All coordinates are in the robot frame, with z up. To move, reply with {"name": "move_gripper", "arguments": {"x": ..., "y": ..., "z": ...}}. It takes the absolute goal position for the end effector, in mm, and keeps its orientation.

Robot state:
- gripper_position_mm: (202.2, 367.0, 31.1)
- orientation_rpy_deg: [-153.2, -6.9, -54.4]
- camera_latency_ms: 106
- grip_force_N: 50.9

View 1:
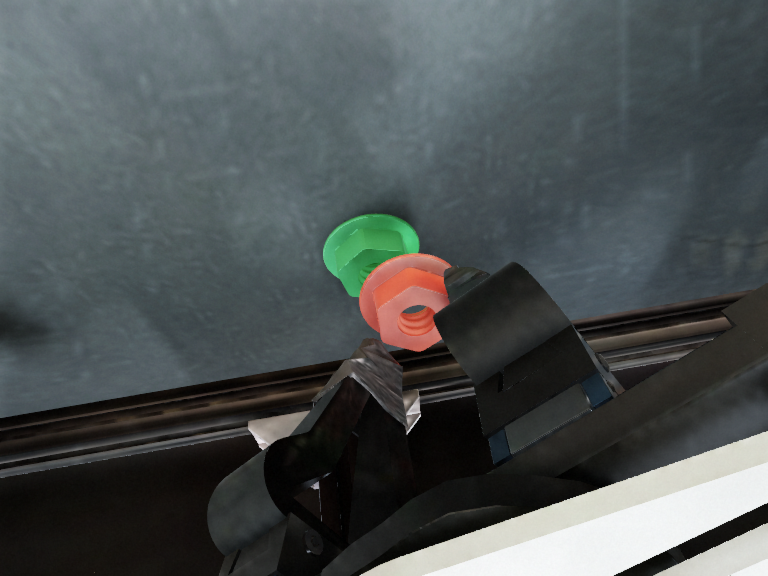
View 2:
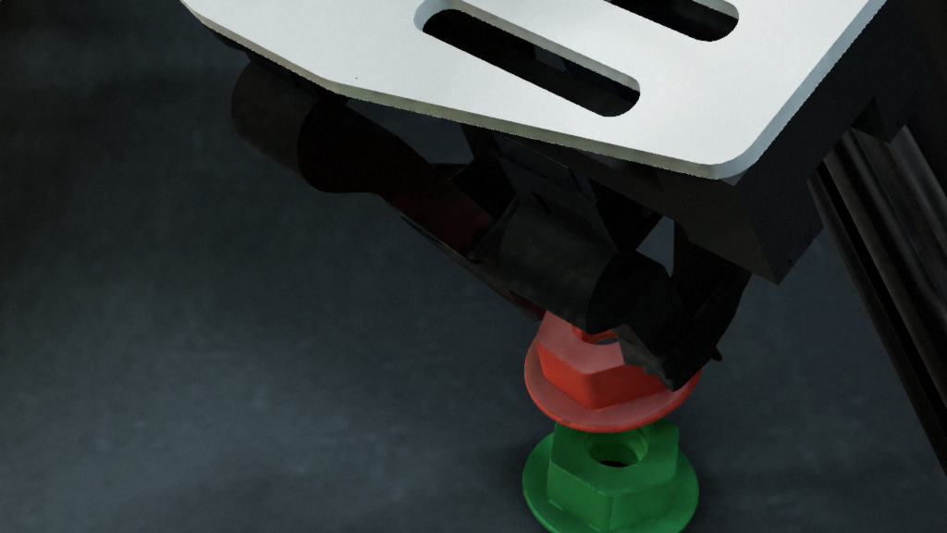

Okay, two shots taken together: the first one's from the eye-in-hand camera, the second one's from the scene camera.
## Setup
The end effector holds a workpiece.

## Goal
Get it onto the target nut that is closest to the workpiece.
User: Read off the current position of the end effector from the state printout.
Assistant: (202.2, 367.0, 31.1)
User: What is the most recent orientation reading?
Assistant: [-153.2, -6.9, -54.4]
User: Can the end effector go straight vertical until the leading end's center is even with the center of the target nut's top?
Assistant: {"name": "move_gripper", "arguments": {"x": 202.2, "y": 367.0, "z": 20.4}}
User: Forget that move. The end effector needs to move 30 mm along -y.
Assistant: {"name": "move_gripper", "arguments": {"x": 202.2, "y": 337.0, "z": 31.1}}
